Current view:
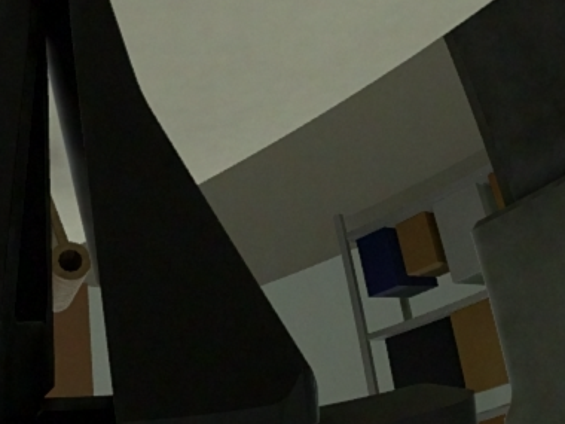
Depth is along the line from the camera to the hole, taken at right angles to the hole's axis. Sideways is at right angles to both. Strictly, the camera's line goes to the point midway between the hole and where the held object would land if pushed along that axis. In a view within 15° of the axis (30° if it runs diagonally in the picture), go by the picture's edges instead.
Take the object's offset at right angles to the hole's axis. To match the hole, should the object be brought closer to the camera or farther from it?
Farther
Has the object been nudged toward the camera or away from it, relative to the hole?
Toward it
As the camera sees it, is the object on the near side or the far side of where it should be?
the near side
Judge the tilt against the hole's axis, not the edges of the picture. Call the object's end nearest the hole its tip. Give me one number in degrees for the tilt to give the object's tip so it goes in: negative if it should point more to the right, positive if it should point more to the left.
+11°
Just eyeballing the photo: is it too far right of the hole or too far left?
It's too far right.
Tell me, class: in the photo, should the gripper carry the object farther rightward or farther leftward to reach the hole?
It should carry it farther leftward.
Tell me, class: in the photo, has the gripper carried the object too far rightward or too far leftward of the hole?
It has carried it too far rightward.
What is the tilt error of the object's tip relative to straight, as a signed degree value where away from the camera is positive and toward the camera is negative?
+7°
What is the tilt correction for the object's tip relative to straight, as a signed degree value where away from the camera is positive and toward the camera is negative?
-7°
